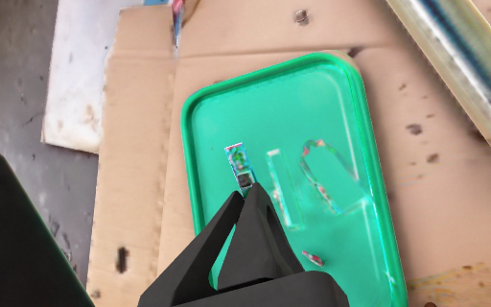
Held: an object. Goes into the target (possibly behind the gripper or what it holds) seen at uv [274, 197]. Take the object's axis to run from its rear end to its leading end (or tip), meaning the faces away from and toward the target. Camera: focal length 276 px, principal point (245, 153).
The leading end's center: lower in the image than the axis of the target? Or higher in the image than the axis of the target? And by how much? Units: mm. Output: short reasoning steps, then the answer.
Leading end at (251, 189), target at (274, 197)
Gap along the axis ≈ 41.2 mm
Pushed straight in, it lands at (272, 185)
Its miss has a component of 12.0 px up in the image
Scale that way ≈ 1.39 px/mm
Offset = 12.0 / 1.39 = 8.6 mm
Answer: Higher, 8.6 mm
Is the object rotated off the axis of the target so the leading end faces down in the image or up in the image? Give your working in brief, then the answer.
Leading end at (251, 189)
10 mm back along its center line: (247, 195)
If it were straight, that would be at (245, 191)
The difference has a component of 5.0 px down in the image
At about 1.81 px/mm, that's 5.0 / 1.81 = 2.8 mm
Its rear end leans asin(2.8 / 10) = 16° that way, so its leading end points up in the image
Answer: Up
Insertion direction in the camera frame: [0.38, 0.04, 0.92]
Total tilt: 16 degrees
